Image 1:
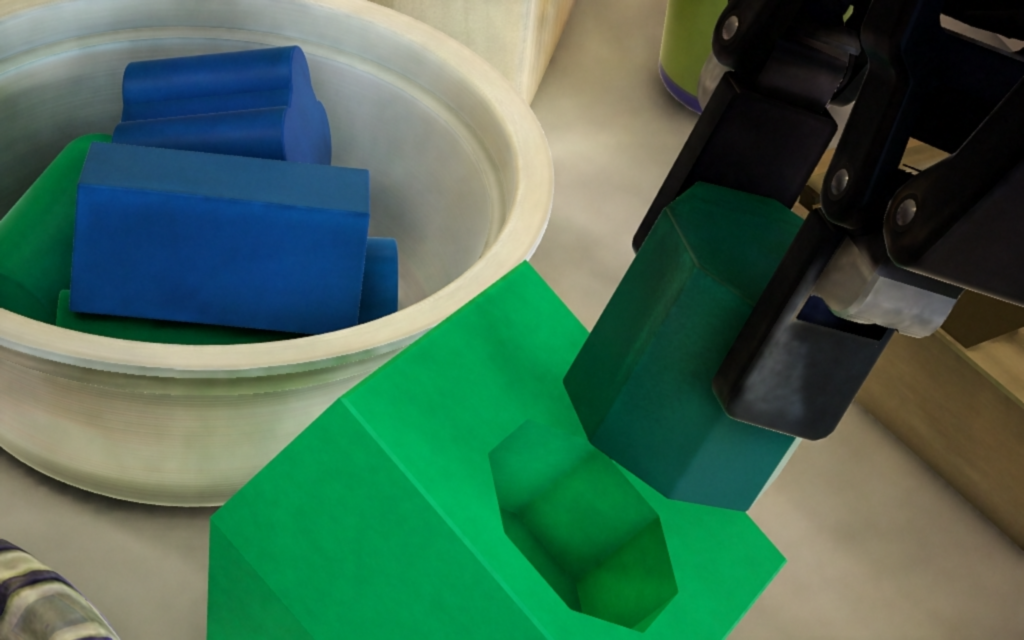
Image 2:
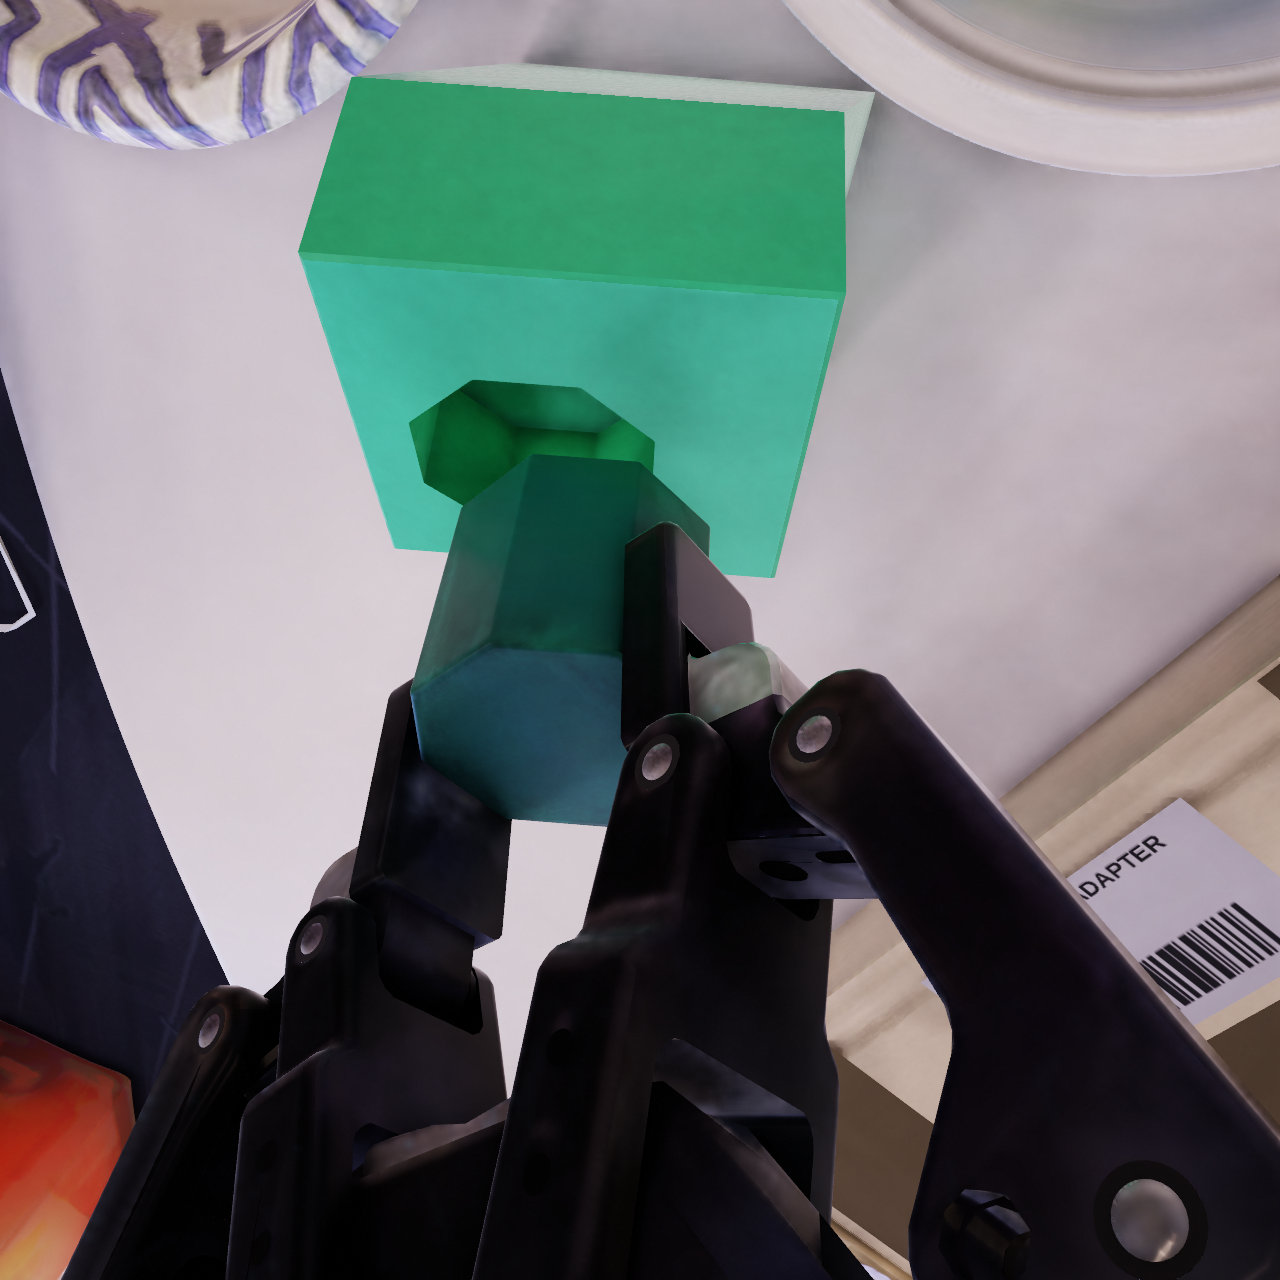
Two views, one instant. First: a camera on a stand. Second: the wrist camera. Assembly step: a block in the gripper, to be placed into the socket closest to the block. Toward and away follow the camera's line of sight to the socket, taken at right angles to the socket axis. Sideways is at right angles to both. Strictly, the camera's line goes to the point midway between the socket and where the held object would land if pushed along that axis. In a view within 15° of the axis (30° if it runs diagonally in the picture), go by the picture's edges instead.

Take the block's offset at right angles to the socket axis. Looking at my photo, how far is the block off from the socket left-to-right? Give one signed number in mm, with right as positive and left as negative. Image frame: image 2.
+10.3 mm
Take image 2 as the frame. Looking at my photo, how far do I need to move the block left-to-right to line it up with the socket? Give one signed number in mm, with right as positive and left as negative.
-10.3 mm
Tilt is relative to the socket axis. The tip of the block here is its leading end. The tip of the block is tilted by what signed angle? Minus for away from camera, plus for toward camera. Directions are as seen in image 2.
-16°
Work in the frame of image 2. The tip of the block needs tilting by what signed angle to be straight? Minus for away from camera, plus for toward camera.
+16°
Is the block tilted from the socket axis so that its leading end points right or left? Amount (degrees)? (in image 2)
2° right
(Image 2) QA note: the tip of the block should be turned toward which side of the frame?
Left
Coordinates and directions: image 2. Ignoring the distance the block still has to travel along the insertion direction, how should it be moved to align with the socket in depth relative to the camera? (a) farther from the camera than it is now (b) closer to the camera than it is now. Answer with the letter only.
a
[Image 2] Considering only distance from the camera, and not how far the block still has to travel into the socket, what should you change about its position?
Move it farther from the camera
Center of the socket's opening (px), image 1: [584, 523]
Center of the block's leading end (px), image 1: [669, 430]
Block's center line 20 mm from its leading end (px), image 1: [723, 343]
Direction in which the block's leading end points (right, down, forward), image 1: [-0.43, 0.76, 0.49]
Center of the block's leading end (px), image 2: [585, 553]
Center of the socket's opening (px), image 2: [534, 463]
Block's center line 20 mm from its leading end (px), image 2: [571, 643]
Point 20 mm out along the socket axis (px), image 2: [519, 562]
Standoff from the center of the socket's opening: 18.9 mm
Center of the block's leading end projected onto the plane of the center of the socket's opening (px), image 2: [596, 458]
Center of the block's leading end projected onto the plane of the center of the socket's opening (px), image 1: [598, 489]
